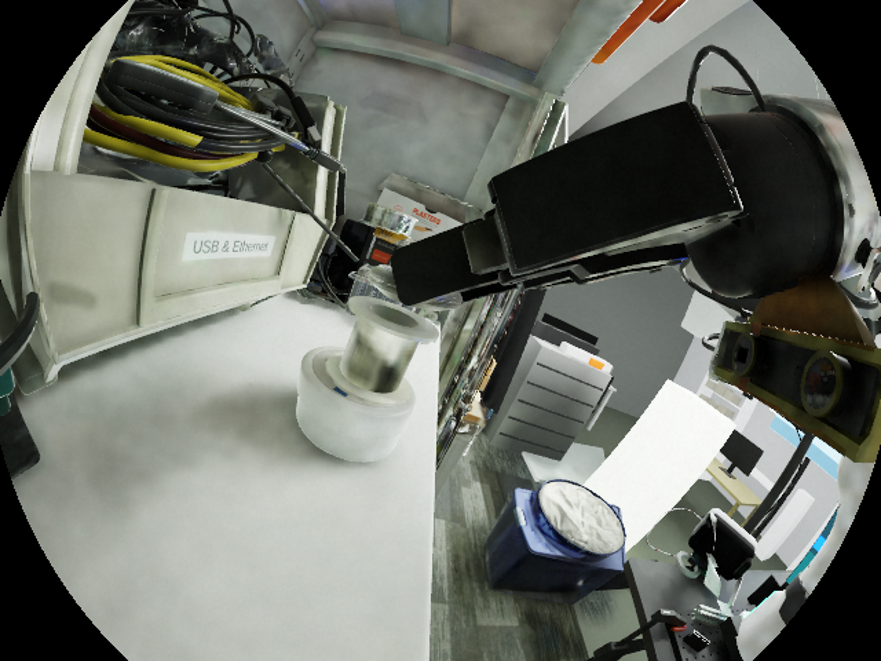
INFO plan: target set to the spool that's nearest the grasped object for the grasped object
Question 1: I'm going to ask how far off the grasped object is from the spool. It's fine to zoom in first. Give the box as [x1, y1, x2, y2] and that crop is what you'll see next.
[300, 220, 520, 440]
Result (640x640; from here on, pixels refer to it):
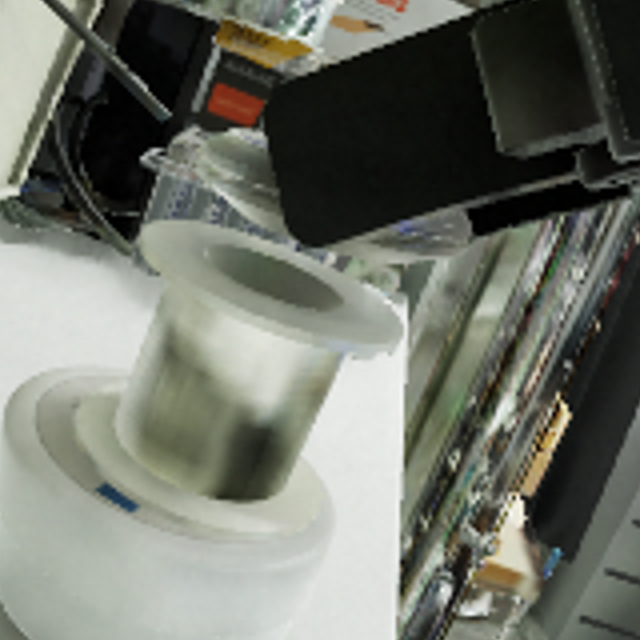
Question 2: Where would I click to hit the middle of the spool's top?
[273, 274]
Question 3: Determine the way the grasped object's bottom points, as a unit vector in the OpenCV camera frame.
[-0.31, 0.92, 0.23]
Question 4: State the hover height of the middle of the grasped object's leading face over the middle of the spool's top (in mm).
7.7
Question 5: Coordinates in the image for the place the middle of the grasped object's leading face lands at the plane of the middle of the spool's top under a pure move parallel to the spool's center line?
[305, 278]
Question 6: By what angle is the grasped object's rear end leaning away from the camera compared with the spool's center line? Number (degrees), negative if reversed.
0.6
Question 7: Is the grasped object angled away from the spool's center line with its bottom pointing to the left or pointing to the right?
Right
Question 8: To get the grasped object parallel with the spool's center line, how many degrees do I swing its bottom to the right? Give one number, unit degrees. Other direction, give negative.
-4.1
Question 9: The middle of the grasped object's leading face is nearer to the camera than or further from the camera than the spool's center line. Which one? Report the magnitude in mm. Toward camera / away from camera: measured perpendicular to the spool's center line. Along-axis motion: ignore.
Hard to tell from this view: probably between 3.0 mm further and 14.0 mm further. I'd look again from closer, or from another side.
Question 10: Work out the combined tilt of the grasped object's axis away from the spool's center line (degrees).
4.1
